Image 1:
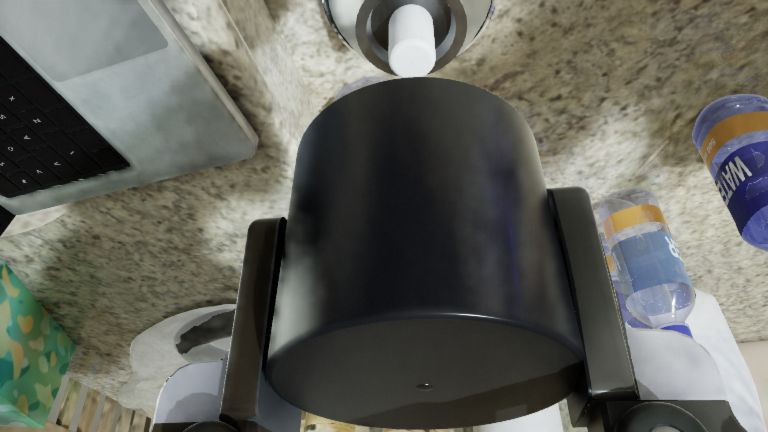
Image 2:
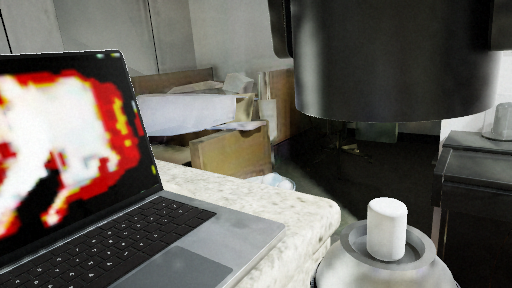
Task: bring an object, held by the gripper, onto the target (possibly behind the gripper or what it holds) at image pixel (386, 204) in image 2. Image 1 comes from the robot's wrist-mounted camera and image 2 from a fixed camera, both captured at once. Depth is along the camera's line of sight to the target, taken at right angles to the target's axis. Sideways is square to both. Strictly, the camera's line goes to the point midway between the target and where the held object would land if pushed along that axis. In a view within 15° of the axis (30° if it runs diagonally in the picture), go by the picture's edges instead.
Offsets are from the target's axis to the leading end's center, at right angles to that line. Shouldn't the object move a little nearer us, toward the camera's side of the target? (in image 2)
No
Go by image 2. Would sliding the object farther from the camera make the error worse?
No
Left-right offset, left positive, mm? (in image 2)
1.7 mm
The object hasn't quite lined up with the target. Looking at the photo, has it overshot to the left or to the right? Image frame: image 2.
It has overshot to the left.
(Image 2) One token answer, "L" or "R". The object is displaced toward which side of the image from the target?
L
